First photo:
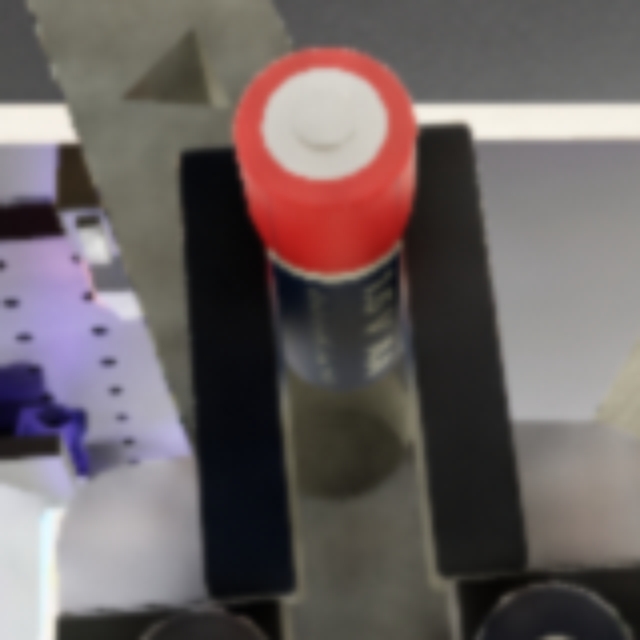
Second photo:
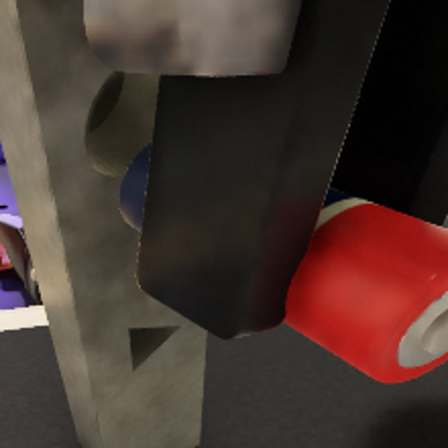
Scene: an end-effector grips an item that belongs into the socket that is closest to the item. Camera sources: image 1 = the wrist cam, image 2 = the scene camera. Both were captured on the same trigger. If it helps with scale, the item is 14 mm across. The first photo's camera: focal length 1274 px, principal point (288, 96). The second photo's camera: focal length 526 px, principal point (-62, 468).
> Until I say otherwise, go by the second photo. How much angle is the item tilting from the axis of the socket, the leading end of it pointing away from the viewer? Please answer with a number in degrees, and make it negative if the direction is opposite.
4
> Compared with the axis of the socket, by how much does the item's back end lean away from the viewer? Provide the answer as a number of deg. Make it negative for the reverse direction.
-4
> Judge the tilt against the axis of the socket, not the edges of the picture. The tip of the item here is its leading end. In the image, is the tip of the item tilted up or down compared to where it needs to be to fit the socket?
down
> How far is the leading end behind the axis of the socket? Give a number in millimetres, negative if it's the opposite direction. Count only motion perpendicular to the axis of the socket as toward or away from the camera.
1.0
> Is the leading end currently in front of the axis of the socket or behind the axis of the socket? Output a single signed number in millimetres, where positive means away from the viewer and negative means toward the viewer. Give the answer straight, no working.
1.0
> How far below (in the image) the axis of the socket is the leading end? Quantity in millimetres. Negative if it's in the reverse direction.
5.6
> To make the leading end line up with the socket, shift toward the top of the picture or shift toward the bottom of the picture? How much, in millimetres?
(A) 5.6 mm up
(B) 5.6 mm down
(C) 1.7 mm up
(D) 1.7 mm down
A
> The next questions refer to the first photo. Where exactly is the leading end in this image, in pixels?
(342, 331)
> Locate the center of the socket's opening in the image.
(333, 420)
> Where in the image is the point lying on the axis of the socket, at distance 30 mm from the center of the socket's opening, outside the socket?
(317, 307)
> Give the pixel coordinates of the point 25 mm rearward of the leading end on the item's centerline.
(334, 244)
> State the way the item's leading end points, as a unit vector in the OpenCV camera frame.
[0.06, 0.48, 0.87]
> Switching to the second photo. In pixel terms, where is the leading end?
(155, 182)
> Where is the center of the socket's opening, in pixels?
(134, 118)
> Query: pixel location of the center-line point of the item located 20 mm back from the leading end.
(239, 223)
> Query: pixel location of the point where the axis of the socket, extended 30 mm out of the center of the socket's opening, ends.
(250, 189)
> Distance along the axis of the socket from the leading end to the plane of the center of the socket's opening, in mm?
12.6 mm
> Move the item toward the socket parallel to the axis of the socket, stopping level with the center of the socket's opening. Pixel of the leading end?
(116, 154)
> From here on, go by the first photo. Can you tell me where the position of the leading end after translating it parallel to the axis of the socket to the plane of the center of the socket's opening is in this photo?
(346, 375)
